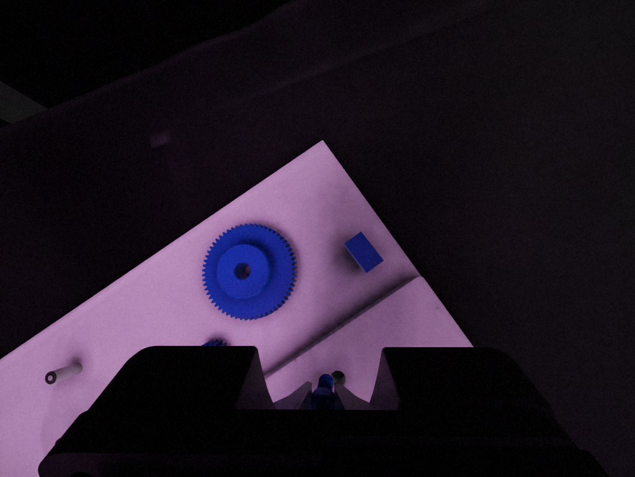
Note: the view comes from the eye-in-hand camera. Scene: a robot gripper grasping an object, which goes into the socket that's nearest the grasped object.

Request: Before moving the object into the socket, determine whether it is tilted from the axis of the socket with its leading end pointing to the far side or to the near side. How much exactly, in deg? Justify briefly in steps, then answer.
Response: If it were straight, the object would be seen about 20° from end-on
It's seen about 25° from end-on
Its rear end leans 25 - 20 = 5° to the far side, so its leading end points to the near side
Answer: 5° to the near side
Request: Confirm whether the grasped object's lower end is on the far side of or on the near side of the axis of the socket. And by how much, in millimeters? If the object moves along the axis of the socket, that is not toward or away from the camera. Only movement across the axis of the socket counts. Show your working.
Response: Leading end at (326, 380), socket at (337, 378)
Gap along the axis ≈ 6.9 mm
Pushed straight in, it lands at (326, 376)
Its miss has a component of 0.2 px to the near side
Scale that way ≈ 1.78 px/mm
Offset = 0.2 / 1.78 = 0.1 mm
Answer: 0.1 mm to the near side
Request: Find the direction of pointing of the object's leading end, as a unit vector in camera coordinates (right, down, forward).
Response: [0.10, 0.03, 0.99]
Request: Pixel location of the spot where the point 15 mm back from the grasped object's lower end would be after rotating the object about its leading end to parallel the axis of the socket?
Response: (324, 391)
